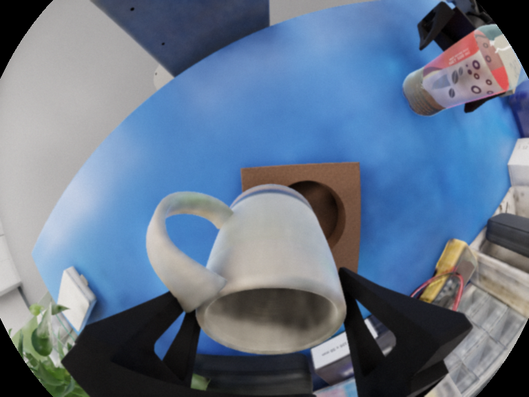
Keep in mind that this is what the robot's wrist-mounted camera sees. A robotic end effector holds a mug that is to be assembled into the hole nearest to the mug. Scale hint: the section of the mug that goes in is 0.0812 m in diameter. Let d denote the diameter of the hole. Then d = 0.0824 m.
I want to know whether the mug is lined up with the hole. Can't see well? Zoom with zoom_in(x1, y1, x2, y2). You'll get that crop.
zoom_in(90, 107, 380, 397)
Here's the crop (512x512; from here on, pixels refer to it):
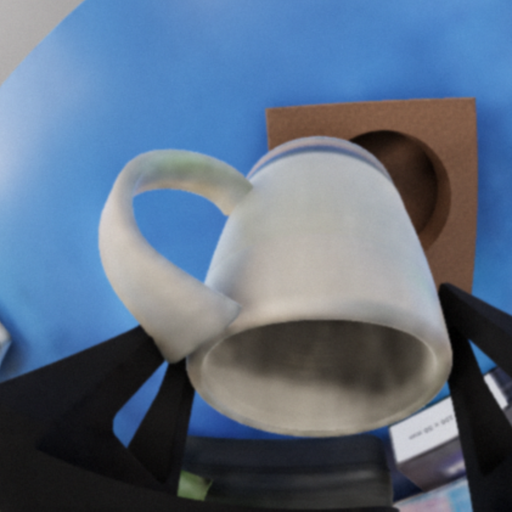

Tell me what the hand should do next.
Tilt the mug's rear end 15 deg toward the top of the picture, pivoting on its leading end. Shift the mug 38 mm right. Then push it straight in.
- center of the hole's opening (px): (384,202)
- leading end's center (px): (318,213)
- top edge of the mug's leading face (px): (319,136)
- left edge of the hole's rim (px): (312,202)
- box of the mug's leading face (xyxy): [239, 136, 396, 274]
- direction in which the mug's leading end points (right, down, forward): [0.01, -0.36, 0.93]
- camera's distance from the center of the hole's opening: 20.5 cm
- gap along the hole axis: 24 mm
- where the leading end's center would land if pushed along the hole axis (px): (318,202)
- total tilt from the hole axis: 15 deg
